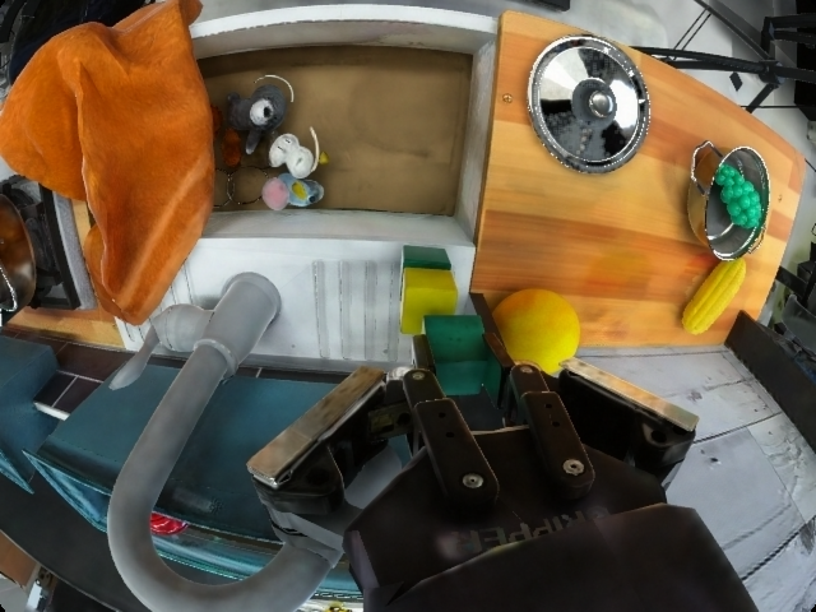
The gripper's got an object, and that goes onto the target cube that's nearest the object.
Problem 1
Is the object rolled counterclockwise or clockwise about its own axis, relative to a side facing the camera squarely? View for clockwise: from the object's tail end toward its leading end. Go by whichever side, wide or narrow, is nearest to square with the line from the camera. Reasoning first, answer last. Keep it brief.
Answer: Across its leading end, its midline runs from (420, 334) to (474, 333)
Square to the camera, that would run from (421, 338) to (475, 329)
So it's rolled about 14° clockwise
Final answer: clockwise
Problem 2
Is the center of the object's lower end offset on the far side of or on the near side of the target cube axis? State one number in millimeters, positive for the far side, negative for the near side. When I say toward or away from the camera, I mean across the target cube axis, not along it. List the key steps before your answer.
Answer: Leading end at (448, 334), target cube at (428, 314)
Gap along the axis ≈ 12.1 mm
Pushed straight on, it lands at (445, 321)
Its miss has a component of 10.5 px to the far side
Scale that way ≈ 1.52 px/mm
Offset = 10.5 / 1.52 = 6.9 mm
Final answer: +6.9
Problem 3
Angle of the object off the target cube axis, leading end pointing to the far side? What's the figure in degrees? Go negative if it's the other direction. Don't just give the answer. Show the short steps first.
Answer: Leading end at (448, 334)
20 mm back along its center line: (453, 364)
If it were straight, that would be at (453, 357)
The difference has a component of 7.6 px to the far side
At about 1.56 px/mm, that's 7.6 / 1.56 = 4.9 mm
Its tail end leans asin(4.9 / 20) = 14° that way, so its leading end points to the near side
Final answer: -14
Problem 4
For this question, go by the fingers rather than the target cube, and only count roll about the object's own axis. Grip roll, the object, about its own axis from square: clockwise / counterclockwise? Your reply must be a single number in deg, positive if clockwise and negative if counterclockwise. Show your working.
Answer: Across its leading end, its midline runs from (420, 334) to (474, 333)
Square in the fingers, that would run from (420, 334) to (475, 332)
So it's rolled about 2° clockwise
Final answer: +2
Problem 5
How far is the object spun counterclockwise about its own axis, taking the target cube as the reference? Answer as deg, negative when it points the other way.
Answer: +2
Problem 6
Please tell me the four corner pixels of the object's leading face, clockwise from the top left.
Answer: (423, 314), (480, 314), (469, 350), (418, 351)
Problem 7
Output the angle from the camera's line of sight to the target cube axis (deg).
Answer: 32°
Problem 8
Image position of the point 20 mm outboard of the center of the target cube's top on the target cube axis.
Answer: (432, 335)
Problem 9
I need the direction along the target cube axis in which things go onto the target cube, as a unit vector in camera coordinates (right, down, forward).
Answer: [-0.03, -0.50, 0.87]
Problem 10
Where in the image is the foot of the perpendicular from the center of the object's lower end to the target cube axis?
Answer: (430, 326)
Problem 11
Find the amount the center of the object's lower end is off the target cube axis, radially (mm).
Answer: 10.8 mm
